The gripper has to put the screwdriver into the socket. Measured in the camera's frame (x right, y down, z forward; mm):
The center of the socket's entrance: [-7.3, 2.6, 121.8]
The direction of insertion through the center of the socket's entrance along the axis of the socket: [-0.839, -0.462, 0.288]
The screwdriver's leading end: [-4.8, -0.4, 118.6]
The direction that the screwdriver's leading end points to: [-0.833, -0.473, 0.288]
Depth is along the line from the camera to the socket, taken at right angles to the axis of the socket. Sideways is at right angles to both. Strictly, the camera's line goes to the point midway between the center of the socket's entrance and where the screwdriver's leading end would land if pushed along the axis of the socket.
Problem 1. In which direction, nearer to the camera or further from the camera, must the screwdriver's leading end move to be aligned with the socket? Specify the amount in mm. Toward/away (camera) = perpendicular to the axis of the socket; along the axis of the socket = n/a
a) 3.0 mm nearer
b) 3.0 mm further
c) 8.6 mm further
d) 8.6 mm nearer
b
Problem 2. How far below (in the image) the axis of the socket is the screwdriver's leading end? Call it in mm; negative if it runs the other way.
-3.7
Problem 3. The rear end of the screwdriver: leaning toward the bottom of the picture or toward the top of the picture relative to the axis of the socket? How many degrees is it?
1 deg down
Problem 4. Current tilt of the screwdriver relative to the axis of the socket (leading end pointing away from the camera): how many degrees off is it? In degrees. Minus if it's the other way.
0
